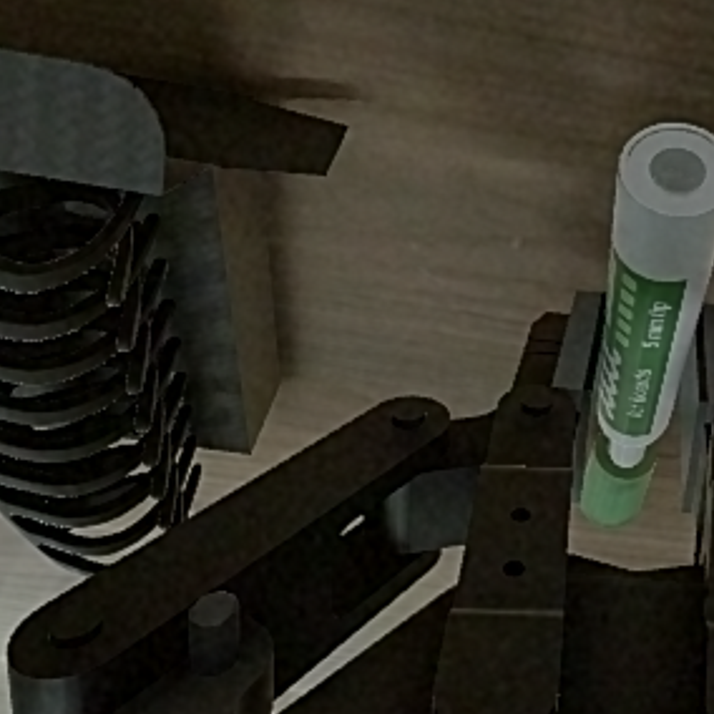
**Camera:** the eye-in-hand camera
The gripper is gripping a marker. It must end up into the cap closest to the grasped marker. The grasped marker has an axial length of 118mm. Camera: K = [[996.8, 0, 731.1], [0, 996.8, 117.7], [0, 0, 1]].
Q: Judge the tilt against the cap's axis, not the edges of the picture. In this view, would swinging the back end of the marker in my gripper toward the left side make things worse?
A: Yes
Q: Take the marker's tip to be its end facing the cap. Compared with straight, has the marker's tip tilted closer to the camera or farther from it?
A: Farther from the camera.
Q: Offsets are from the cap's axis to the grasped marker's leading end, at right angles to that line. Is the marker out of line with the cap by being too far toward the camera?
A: Yes
